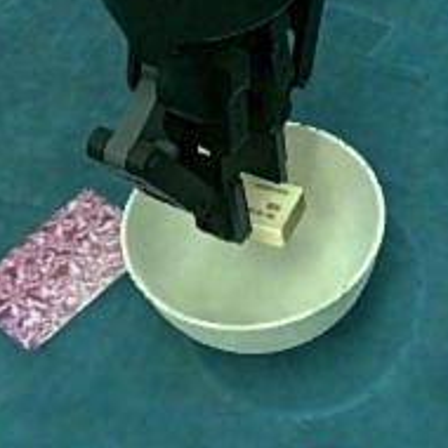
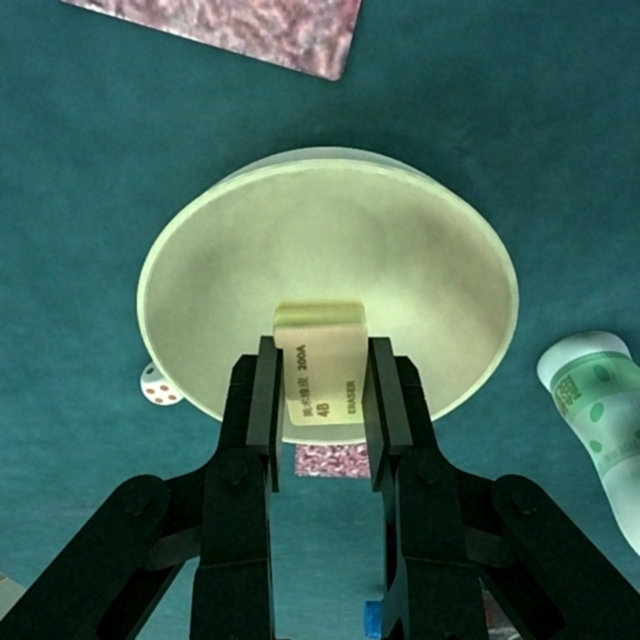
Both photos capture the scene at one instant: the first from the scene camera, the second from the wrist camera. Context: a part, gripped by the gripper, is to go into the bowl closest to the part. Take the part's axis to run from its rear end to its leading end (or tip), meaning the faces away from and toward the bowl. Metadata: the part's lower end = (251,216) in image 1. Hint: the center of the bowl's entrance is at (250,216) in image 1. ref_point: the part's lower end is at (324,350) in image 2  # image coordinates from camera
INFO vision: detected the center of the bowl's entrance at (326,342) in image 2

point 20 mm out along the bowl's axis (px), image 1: (244,187)
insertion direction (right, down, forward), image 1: [0.15, 0.63, 0.76]
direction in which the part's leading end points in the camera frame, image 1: [0.16, 0.64, 0.75]
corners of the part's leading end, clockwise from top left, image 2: (274,299), (363,293), (365,393), (292,397)
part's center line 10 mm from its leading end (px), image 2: (324,374)
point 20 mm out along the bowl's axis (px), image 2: (327,392)
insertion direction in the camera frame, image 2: [0.00, -0.66, 0.75]
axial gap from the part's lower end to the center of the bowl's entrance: 2.2 mm
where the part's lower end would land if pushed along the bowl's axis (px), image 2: (324,345)
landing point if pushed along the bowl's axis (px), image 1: (252,219)
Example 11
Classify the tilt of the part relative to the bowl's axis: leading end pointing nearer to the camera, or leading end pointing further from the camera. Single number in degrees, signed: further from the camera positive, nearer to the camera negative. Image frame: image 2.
1
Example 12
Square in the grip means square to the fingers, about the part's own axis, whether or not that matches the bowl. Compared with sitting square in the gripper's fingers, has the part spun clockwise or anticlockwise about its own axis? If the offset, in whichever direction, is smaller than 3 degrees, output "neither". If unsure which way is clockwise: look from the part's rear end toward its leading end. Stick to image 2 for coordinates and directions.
anticlockwise
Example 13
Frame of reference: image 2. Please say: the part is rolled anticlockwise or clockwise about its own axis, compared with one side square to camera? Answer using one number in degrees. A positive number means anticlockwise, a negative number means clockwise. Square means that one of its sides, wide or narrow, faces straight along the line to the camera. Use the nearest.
3
